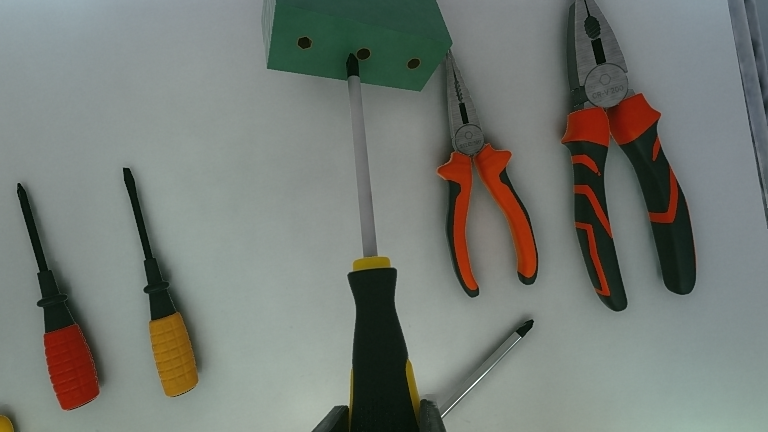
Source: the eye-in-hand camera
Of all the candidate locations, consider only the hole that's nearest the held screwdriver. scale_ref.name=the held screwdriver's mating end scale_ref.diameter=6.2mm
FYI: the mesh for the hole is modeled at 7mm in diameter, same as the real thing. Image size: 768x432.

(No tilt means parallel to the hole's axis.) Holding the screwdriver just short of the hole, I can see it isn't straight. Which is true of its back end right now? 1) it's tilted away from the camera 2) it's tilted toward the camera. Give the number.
1
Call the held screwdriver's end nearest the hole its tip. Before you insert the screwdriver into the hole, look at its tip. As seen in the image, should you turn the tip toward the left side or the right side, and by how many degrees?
The left side, 7 degrees
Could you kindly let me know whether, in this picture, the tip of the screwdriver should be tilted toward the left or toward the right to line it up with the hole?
The tip should be tilted toward the left.
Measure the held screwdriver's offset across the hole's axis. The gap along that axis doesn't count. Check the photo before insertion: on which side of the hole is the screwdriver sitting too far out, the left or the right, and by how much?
The left, 5.9 mm
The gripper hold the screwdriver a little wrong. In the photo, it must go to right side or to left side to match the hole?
Right side
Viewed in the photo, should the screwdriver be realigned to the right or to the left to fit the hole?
Right
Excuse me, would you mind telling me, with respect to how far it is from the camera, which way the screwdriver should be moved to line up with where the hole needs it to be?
Farther from the camera
